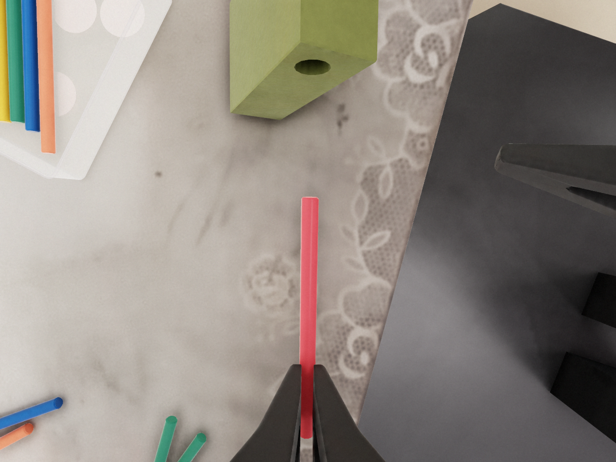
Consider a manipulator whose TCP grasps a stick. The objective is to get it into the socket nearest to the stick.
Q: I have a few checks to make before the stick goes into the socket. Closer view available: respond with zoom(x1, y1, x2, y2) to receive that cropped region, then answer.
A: zoom(190, 30, 480, 320)
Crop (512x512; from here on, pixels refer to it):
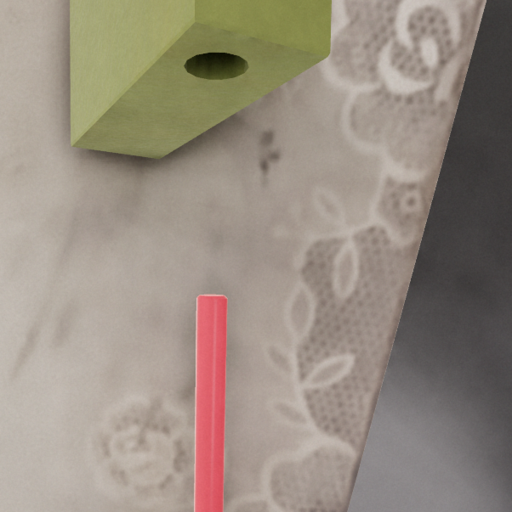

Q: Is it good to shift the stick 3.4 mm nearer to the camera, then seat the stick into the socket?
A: No. Swing the stick's rear end 6° nearer to the camera, pivoting on its leading end. Then make that move, and slide it straight in.

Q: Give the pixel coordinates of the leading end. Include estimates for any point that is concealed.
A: (212, 295)

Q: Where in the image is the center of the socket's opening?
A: (216, 66)

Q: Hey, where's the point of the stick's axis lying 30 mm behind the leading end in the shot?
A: (209, 475)

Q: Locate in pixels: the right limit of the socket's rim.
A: (249, 67)

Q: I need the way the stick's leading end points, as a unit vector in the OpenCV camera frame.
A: [0.01, -0.99, -0.17]

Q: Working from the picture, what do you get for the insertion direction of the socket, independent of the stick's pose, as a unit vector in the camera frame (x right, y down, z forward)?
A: [0.01, -1.00, -0.07]

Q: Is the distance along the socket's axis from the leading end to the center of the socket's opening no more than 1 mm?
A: no

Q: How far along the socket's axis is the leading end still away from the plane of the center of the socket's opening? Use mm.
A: 33.6 mm

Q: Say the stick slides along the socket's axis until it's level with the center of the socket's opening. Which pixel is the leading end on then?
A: (214, 76)

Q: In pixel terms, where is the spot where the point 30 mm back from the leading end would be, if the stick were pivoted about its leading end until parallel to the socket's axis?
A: (209, 481)

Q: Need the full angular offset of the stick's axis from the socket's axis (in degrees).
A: 6°
